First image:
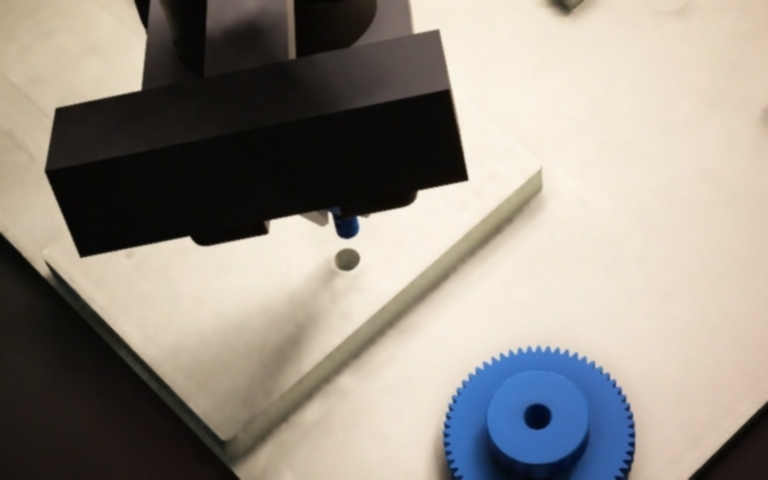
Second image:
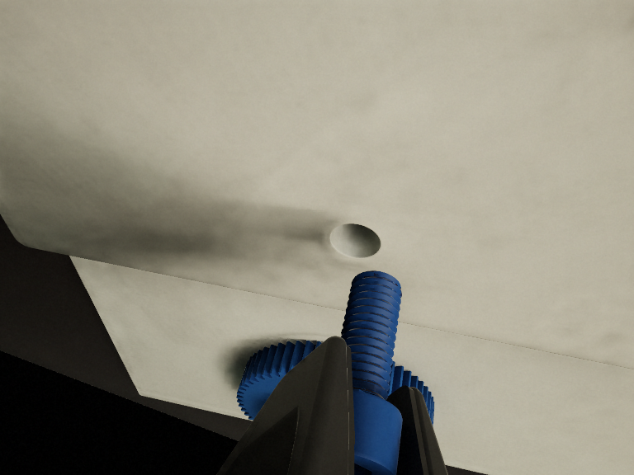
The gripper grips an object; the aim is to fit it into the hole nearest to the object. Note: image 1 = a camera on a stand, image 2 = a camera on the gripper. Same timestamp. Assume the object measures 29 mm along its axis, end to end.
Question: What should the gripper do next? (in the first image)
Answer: Shift the object 3 mm to the left and 5 mm nearer to the camera. Then guide it straight in.
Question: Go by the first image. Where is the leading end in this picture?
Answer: (347, 229)
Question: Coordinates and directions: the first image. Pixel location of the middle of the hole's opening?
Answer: (346, 259)
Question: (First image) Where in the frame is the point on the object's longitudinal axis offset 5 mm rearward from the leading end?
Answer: (346, 222)
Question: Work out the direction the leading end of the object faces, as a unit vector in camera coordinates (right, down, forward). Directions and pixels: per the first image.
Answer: [0.10, 0.49, 0.86]
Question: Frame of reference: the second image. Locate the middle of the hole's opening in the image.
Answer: (355, 241)
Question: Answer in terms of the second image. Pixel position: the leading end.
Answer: (377, 286)
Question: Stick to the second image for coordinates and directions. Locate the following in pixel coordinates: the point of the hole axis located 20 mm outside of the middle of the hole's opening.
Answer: (334, 338)
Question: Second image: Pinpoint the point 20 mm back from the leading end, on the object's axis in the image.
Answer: (356, 405)
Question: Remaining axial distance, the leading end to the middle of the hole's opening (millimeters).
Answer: 11 mm
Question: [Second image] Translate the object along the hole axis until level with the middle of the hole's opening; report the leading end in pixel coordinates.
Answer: (385, 236)
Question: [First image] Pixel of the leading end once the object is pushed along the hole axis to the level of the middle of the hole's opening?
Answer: (352, 245)
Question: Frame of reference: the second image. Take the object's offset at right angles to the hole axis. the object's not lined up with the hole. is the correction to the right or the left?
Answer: to the left
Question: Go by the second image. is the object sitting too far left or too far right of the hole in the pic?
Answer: too far right
